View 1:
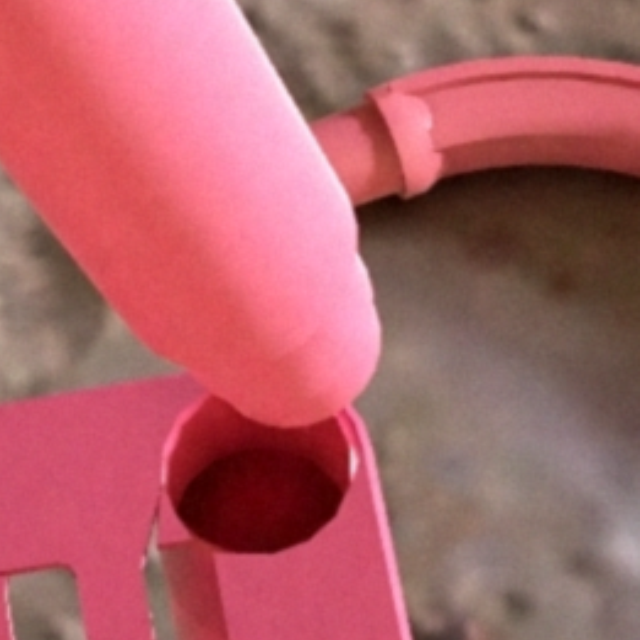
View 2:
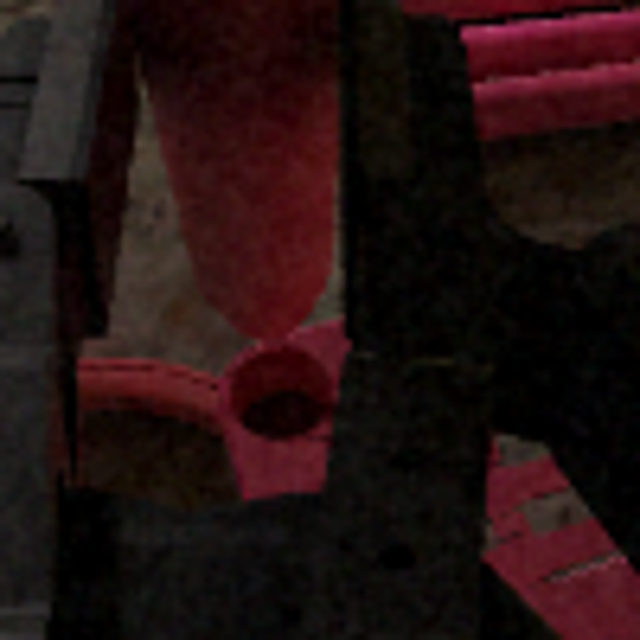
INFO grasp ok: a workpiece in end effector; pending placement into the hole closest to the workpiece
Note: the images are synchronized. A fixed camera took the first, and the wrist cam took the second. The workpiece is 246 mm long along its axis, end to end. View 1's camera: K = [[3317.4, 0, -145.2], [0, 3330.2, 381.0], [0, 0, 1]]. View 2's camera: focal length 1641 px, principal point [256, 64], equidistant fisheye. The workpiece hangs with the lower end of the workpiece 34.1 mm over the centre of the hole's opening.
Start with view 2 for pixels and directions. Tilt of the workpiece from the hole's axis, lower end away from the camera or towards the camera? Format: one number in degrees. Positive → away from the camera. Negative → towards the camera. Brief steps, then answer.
If it were straight, the workpiece would be seen about 28° from end-on
It's seen about 15° from end-on
Its top leans 28 - 15 = 13° towards the camera, so its lower end points away from the camera
Answer: +13

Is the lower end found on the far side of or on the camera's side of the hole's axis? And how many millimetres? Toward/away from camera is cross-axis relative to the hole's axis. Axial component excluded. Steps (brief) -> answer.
View 2: lower end at [265, 294], hole at [280, 393]
View 1: lower end at [295, 346], hole at [256, 466]
Let g be the gap along the axis, d the offset away from view 2's camera, and s the offset to the right in view 2
s ≈ -0.1 mm
In view 2 it looks 18.9 mm out along the axis: 0.42 g + 0.91 d = 18.9
In view 1 it looks 5.1 mm across the axis (right is positive): 1.0 d - 0.06 s = 5.1
Solving: g = 34.0 mm, d = 5.1 mm
Answer: 5.1 mm to the far side

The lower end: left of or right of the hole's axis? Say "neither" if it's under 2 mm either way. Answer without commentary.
neither

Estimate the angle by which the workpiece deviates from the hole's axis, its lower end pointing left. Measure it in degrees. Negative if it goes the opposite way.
+1

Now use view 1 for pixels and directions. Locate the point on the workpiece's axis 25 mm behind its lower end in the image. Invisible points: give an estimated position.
[231, 251]

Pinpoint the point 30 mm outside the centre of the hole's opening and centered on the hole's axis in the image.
[247, 363]

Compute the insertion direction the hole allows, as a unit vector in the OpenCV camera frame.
[0.14, 0.38, 0.91]

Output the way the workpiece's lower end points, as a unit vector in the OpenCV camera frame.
[0.36, 0.36, 0.86]

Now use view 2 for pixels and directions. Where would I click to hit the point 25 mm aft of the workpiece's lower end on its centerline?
[261, 257]

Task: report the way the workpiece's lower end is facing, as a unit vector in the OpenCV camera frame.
[0.03, 0.39, 0.92]

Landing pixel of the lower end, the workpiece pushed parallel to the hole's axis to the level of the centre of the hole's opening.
[276, 371]

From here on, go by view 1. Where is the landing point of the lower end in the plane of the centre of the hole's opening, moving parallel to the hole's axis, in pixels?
[301, 464]

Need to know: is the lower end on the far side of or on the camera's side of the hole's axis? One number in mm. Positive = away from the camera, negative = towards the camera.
-0.2
